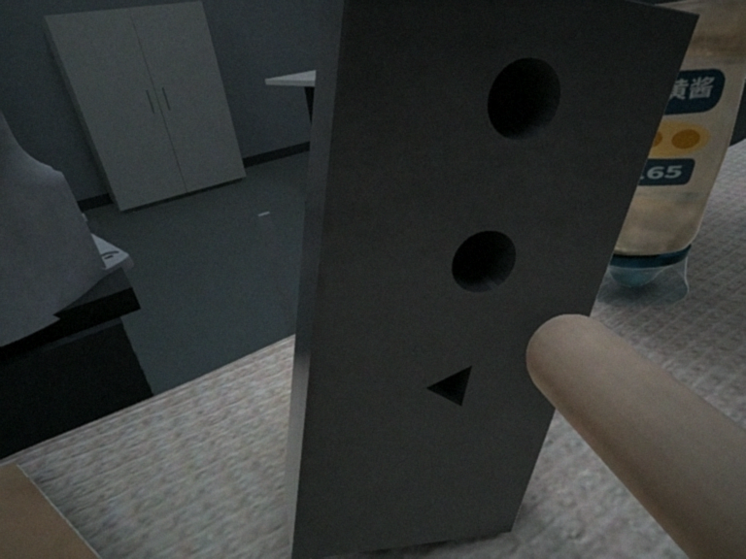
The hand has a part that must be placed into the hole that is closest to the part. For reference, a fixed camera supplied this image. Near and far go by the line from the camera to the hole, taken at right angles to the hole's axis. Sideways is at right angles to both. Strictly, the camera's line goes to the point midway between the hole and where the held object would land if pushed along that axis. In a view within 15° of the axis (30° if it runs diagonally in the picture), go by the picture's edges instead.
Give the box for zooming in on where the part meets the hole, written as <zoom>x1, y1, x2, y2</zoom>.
<zoom>326, 139, 746, 559</zoom>
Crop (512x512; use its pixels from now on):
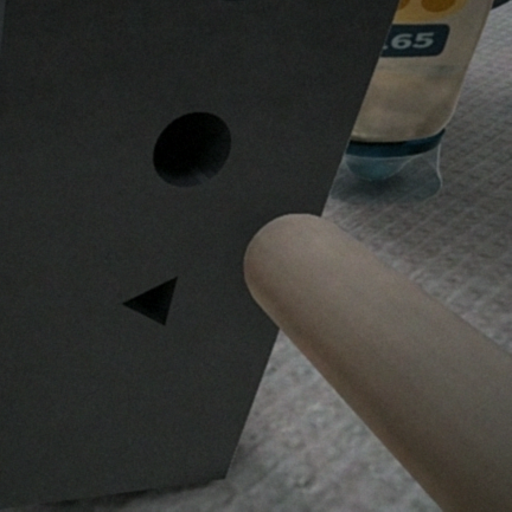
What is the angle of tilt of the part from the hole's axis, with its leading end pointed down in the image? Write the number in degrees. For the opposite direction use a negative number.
2
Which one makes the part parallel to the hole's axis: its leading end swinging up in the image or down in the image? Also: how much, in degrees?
Up, 2°
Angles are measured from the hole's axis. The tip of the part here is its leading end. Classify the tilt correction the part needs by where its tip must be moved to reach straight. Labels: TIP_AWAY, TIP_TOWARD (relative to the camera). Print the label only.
TIP_TOWARD
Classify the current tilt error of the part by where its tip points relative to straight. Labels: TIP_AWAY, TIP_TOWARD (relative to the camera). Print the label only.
TIP_AWAY
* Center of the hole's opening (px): [192, 150]
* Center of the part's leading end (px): [278, 248]
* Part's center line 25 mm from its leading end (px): [410, 364]
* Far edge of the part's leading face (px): [301, 269]
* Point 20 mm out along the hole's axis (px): [245, 199]
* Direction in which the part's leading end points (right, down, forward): [-0.23, -0.38, 0.89]
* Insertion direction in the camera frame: [-0.23, -0.43, 0.87]
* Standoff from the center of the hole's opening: 32.4 mm
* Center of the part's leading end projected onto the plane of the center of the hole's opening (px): [184, 157]
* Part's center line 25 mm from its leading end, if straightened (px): [407, 373]
